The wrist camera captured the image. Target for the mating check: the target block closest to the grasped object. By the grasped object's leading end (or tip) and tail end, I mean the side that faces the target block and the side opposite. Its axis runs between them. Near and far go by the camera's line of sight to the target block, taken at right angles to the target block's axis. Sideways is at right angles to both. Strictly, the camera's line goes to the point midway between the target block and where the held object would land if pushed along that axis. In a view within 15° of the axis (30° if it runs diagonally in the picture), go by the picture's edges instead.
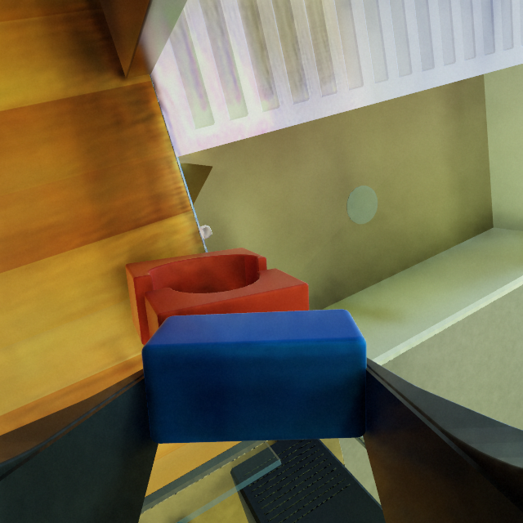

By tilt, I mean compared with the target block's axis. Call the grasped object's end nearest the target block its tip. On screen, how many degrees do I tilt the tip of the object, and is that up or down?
18.1°, down
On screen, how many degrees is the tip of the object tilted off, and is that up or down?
18.1°, up
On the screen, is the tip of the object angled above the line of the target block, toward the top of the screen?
Yes
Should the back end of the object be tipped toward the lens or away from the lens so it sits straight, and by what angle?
Away from the lens, 19.1°
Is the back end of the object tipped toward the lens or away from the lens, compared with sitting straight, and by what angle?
Toward the lens, 19.1°
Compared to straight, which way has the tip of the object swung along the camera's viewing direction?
Away from the camera
